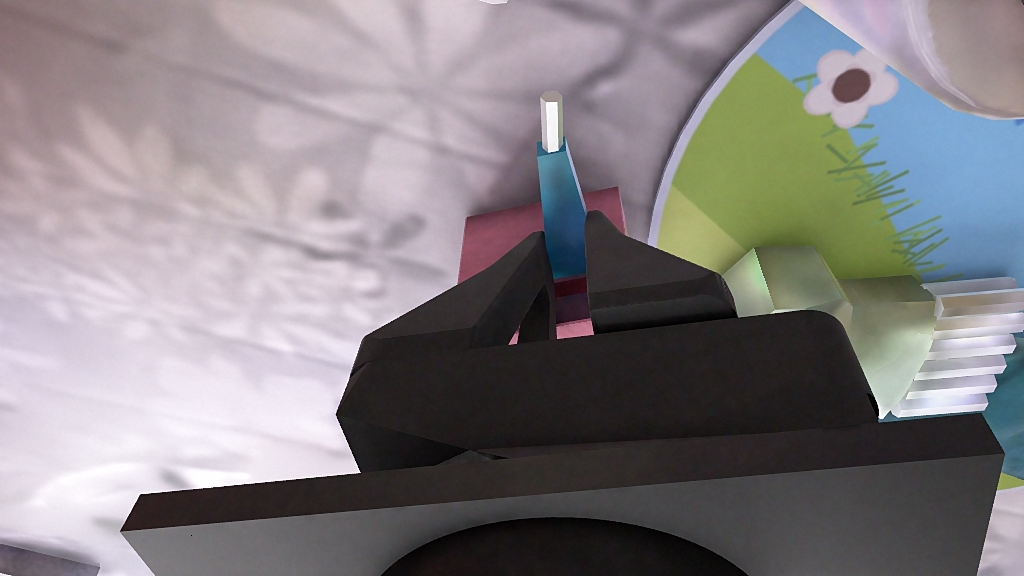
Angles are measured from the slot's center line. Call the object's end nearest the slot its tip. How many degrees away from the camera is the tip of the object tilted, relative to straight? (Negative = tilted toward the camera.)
10°

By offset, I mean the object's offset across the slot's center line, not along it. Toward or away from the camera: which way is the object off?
Away from the camera

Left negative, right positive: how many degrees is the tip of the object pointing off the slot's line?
-3°
